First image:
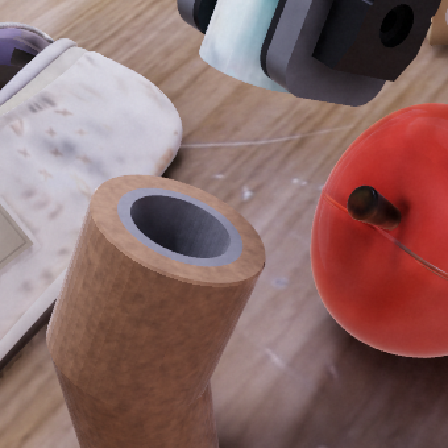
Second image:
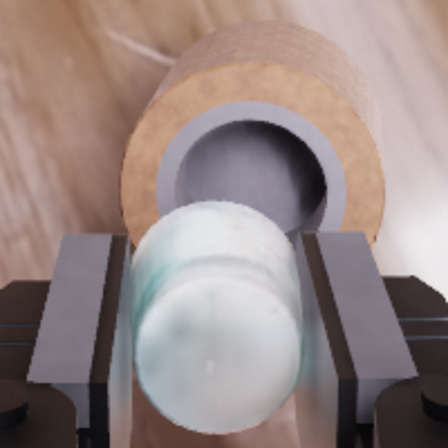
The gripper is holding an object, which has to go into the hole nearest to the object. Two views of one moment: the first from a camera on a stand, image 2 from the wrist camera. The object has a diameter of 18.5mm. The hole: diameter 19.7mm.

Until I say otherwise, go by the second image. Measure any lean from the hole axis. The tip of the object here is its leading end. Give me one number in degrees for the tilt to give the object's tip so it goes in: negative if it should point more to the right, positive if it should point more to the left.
-7°

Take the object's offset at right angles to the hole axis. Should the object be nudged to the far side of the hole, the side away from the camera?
No

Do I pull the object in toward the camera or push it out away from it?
Pull it in toward the camera, 1 mm.

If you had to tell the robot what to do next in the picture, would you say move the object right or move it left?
I'd say move it right.
